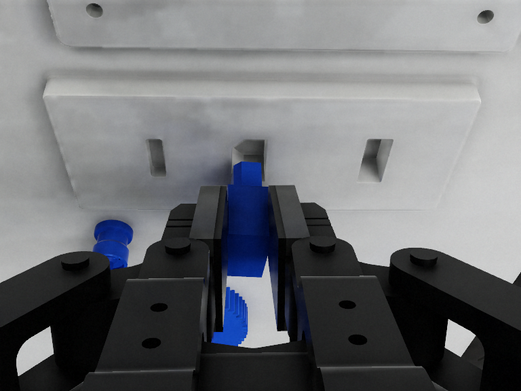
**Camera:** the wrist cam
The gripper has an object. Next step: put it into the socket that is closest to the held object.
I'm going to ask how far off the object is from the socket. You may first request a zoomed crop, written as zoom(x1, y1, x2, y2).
zoom(160, 100, 320, 260)
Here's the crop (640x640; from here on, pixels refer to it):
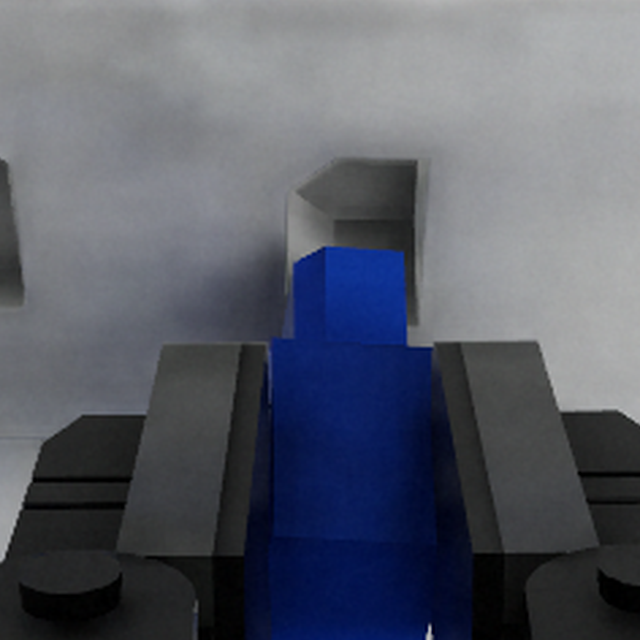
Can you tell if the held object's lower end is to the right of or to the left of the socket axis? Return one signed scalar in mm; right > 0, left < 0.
-1.5
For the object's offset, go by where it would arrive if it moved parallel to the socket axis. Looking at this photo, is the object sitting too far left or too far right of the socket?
It's sitting too far left.
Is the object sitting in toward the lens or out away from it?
out
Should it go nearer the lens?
Yes
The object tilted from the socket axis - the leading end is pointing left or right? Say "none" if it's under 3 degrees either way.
none
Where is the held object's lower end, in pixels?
(336, 320)
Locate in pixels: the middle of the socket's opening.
(356, 246)
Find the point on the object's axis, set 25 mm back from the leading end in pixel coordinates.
(342, 606)
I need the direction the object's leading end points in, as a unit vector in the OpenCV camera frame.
[-0.03, -0.79, 0.61]
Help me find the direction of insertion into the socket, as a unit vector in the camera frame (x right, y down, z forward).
[-0.02, -0.79, 0.62]
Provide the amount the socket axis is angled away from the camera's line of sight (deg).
49 degrees
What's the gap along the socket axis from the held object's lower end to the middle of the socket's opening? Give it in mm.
4.0 mm
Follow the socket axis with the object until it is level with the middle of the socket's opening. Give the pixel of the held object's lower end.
(336, 279)
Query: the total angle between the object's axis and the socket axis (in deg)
1 degree
